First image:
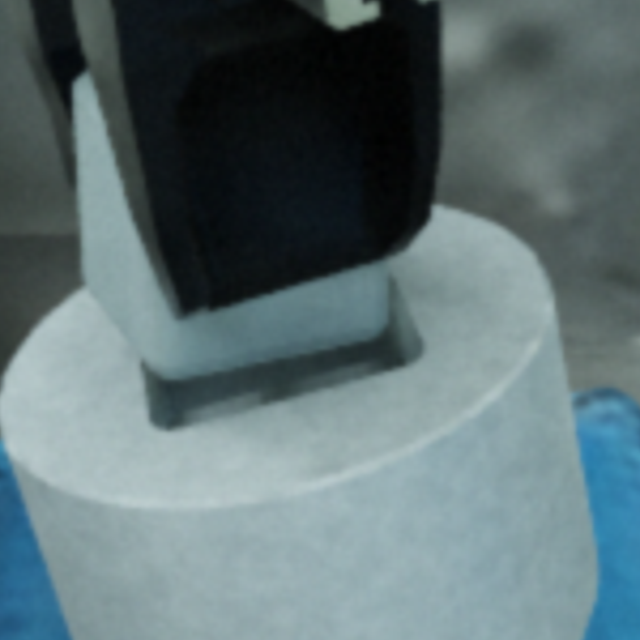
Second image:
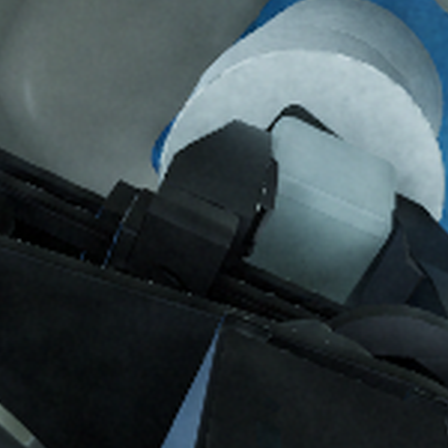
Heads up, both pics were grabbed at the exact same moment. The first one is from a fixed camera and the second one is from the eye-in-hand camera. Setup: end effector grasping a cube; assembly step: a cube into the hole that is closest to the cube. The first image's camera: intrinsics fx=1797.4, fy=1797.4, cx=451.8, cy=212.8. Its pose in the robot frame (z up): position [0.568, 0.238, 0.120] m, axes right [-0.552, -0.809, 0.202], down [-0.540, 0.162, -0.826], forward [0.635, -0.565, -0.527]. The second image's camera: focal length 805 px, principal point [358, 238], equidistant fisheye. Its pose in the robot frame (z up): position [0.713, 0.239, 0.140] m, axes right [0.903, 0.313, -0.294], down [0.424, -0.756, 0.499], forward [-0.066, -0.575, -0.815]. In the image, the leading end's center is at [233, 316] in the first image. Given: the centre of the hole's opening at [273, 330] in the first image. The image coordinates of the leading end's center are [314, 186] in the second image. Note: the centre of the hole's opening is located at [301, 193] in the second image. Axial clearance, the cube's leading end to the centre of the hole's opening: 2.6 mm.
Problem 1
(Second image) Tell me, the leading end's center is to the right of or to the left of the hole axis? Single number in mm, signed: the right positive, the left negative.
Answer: 2.6

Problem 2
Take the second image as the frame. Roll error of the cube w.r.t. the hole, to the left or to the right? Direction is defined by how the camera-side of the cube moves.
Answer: left

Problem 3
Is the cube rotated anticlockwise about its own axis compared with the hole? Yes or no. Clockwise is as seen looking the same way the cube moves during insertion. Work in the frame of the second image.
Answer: yes

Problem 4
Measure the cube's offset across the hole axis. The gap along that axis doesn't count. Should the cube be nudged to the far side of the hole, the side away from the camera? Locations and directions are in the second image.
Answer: Yes

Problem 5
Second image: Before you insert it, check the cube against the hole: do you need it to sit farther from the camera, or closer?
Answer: Farther

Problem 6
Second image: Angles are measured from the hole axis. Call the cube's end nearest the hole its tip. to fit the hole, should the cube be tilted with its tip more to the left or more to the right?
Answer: left

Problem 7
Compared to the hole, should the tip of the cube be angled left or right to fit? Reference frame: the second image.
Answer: Left.

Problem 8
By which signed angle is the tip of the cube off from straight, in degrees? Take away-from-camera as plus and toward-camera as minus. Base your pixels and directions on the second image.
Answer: -10.7°

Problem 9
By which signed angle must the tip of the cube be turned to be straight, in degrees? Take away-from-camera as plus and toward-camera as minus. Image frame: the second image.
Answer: +10.7°
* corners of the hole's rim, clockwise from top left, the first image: [132, 304], [377, 239], [431, 359], [152, 436]
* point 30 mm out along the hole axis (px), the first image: [204, 62]
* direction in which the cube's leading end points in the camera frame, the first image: [-0.03, 0.92, 0.38]
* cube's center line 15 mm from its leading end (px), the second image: [306, 228]
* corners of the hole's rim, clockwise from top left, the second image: [292, 98], [399, 185], [310, 281], [204, 202]
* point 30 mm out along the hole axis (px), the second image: [300, 256]
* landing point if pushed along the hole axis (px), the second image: [314, 182]
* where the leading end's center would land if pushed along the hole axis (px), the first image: [238, 337]
